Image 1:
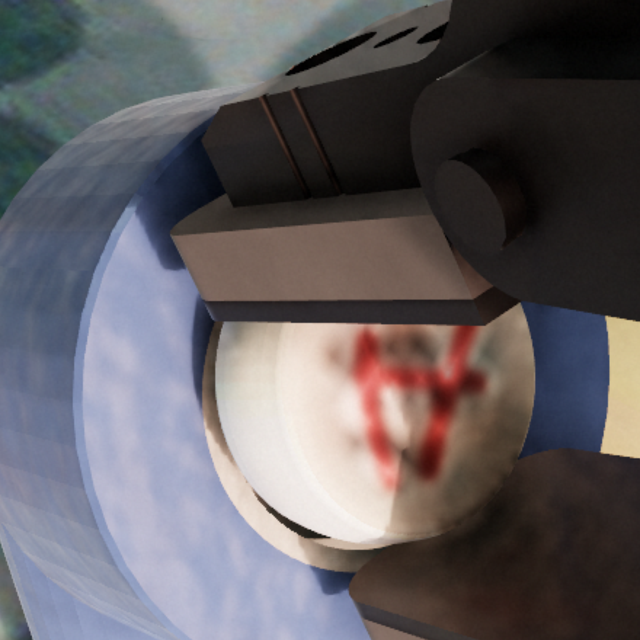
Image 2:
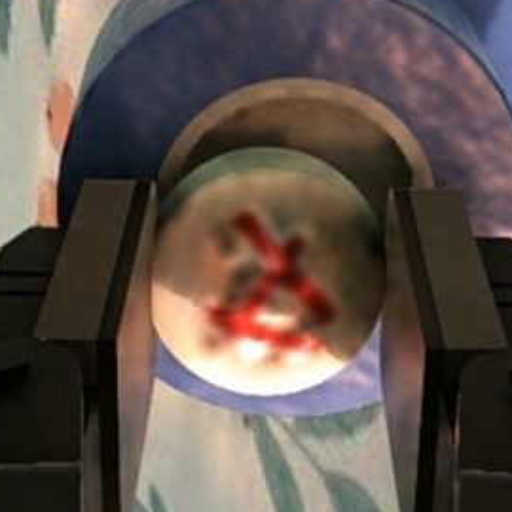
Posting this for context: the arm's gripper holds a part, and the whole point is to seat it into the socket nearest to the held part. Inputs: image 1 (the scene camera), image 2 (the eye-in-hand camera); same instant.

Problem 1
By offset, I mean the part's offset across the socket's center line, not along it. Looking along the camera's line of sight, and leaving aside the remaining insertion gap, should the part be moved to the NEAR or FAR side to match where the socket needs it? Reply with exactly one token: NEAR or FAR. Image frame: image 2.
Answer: NEAR

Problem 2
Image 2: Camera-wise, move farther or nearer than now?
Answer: Nearer

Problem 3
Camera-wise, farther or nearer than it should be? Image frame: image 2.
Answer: Farther

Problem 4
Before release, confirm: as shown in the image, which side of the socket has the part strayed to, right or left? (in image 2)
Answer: Left

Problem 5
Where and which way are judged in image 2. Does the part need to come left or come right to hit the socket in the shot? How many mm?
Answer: Right, 3.5 mm

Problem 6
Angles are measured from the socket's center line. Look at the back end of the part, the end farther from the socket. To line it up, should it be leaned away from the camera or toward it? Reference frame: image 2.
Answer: Away
